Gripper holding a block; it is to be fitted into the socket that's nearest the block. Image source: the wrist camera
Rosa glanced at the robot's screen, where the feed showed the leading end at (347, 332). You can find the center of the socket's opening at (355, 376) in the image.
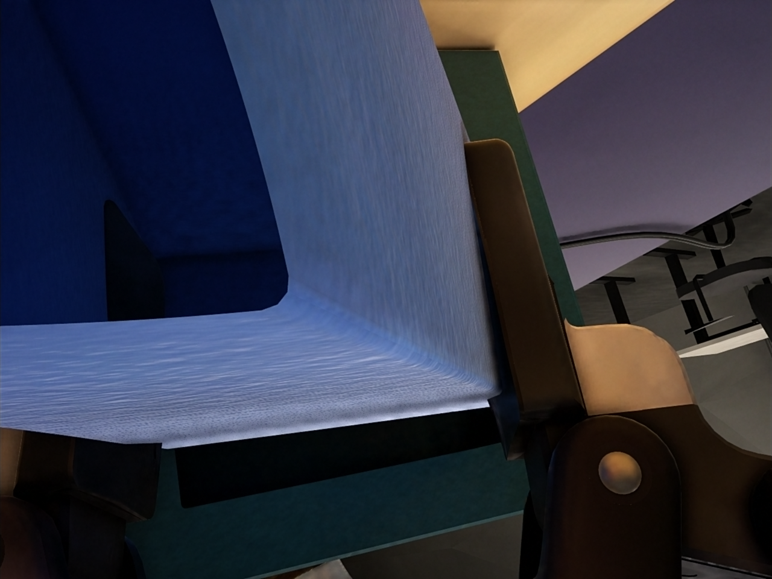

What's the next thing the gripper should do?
Tilt the block's rear end 4° to the right and 7° toward the top of the picture, pivoting on its leading end. Turn it 3° anticlockwise, as seen from its rear end. Move the block 3.8 mm to the right and 6.9 mm toward the bottom of the picture. Then slide it straight in.
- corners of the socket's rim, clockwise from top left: (157, 311), (491, 272), (536, 435), (181, 509)
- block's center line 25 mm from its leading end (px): (368, 306)
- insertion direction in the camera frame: [-0.27, 0.35, 0.90]
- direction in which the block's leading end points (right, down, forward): [-0.20, 0.24, 0.95]
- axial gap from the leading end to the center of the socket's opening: 8.2 mm
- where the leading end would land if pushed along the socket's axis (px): (339, 343)
